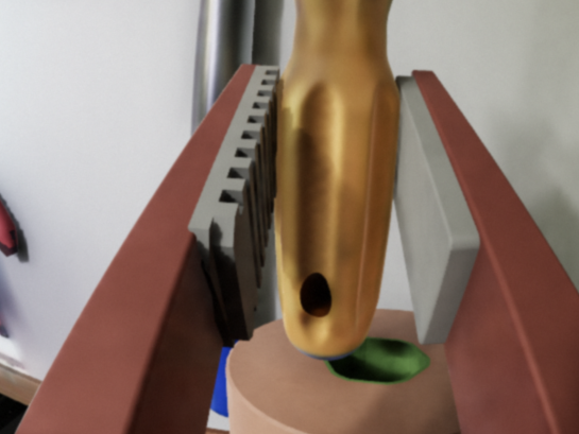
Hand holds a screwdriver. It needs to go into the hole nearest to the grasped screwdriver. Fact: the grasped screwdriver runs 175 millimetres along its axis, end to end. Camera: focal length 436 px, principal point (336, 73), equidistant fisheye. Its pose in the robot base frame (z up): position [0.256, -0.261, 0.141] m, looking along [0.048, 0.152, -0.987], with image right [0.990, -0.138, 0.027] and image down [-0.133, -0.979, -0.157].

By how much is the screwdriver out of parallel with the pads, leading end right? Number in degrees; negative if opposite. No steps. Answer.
-1
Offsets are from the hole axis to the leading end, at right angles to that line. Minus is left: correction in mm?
11 mm
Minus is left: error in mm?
-11 mm
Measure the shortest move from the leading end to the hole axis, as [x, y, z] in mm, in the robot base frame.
[10.8, -1.8, -2.8]
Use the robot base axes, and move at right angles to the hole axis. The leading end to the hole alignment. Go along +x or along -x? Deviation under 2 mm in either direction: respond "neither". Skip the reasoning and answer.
+x
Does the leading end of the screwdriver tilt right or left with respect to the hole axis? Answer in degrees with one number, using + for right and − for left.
-2
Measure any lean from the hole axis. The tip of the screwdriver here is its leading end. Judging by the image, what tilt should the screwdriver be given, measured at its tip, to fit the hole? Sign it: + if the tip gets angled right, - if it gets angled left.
2°
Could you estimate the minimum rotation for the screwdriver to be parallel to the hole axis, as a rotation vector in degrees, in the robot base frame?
[-16, 3, 0]
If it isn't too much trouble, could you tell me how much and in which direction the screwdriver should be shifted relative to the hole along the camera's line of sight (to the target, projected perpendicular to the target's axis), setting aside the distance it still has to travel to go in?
4 mm away from the camera
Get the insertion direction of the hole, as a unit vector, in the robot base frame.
[-0.17, -0.99, 0.00]
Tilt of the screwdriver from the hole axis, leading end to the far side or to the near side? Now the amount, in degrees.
17 degrees to the far side
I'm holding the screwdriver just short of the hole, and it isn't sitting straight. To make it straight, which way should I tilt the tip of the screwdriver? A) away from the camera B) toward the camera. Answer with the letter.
B
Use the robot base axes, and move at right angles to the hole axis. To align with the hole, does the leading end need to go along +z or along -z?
-z
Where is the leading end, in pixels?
(325, 343)
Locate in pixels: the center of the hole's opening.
(375, 358)
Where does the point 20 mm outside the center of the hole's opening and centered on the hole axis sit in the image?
(380, 276)
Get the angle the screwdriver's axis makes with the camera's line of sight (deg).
47
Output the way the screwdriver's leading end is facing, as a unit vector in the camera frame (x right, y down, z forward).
[-0.05, 0.99, 0.13]
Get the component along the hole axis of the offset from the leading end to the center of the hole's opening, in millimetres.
5
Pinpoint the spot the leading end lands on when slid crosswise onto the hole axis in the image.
(376, 337)
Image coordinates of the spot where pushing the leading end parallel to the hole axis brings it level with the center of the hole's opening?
(325, 364)
